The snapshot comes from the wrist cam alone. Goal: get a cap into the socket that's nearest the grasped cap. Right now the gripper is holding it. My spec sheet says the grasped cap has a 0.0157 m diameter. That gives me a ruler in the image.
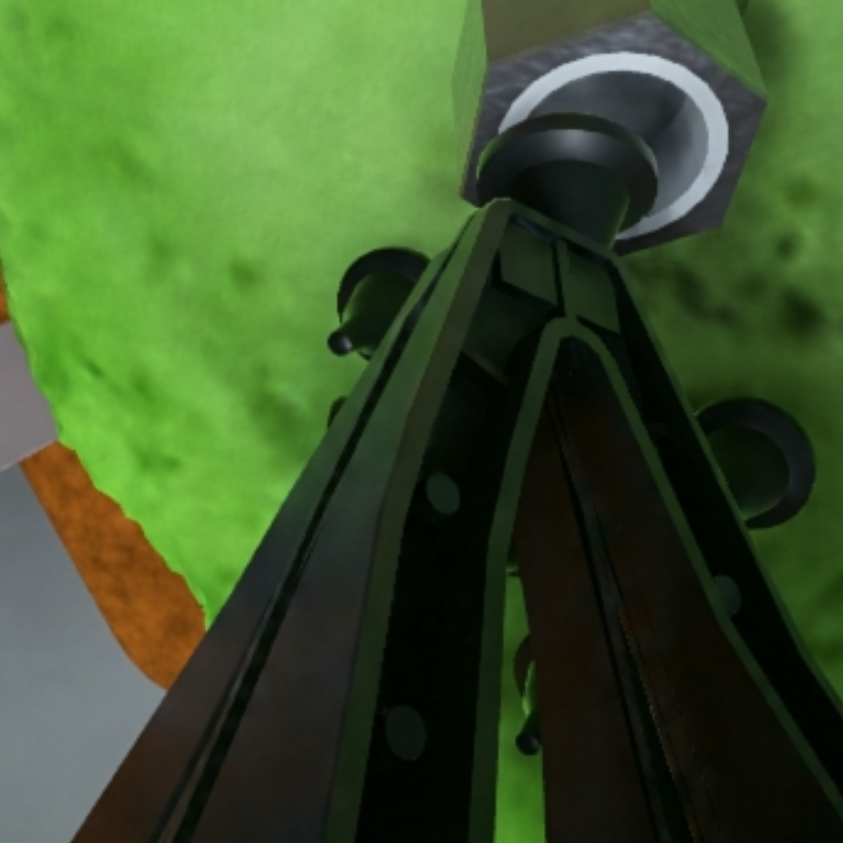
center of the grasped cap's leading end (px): (567, 165)
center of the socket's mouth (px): (611, 151)
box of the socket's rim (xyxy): [514, 69, 708, 226]
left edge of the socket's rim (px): (515, 169)
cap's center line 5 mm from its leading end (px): (566, 210)
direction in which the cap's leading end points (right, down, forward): [0.03, -0.81, 0.59]
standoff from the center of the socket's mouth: 2.0 mm
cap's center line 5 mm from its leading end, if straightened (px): (572, 201)
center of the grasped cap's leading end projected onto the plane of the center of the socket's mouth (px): (565, 151)

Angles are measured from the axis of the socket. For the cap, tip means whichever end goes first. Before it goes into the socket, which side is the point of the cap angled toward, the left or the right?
It's angled toward the right.

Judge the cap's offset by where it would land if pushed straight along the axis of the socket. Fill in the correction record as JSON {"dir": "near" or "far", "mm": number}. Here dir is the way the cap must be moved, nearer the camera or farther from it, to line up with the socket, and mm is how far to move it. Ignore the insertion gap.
{"dir": "far", "mm": 1.0}

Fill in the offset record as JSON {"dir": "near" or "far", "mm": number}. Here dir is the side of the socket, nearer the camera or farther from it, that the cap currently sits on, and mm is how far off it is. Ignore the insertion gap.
{"dir": "near", "mm": 1.0}

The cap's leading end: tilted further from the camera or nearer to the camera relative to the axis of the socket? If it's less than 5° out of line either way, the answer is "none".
nearer

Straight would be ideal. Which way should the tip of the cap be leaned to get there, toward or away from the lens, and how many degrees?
Away from the lens, 11°
